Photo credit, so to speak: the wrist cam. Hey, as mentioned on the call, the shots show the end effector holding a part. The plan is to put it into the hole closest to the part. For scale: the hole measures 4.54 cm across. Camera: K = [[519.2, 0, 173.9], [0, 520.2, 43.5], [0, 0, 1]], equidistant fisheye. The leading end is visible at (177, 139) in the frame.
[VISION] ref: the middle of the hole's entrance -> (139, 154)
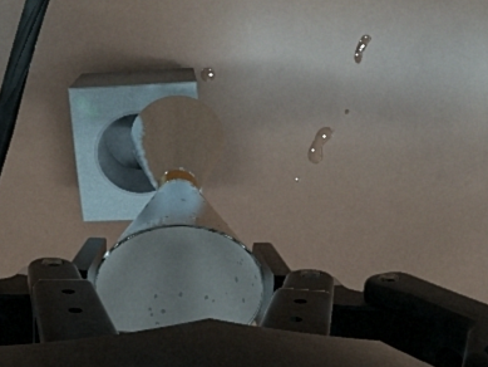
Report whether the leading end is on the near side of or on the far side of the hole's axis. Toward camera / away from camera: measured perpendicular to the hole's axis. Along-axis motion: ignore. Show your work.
Leading end at (177, 139), hole at (139, 154)
Gap along the axis ≈ 28.1 mm
Pushed straight in, it lands at (176, 123)
Its miss has a component of 33.7 px to the near side
Scale that way ≈ 1.79 px/mm
Offset = 33.7 / 1.79 = 18.8 mm
Answer: Near side

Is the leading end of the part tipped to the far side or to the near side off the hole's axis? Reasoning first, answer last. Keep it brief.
If it were straight, the part would be seen about 18° from end-on
It's seen about 22° from end-on
Its tail end leans 22 - 18 = 4° to the far side, so its leading end points to the near side
Answer: Near side
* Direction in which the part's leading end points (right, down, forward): [0.00, -0.20, 0.98]
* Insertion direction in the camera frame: [-0.01, -0.13, 0.99]
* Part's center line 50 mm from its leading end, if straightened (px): (179, 179)
